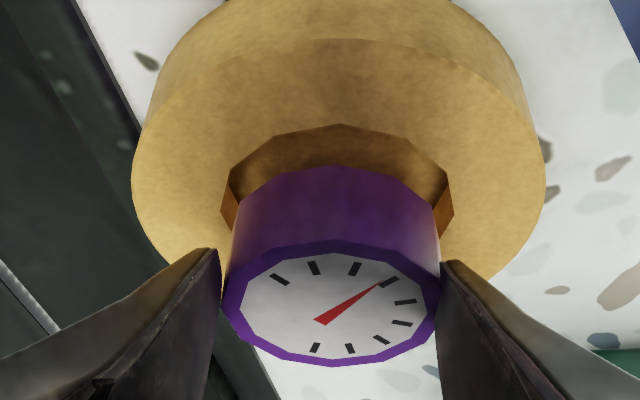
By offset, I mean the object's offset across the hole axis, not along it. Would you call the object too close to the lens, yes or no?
No
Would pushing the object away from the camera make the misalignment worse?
Yes
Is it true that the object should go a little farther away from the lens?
No
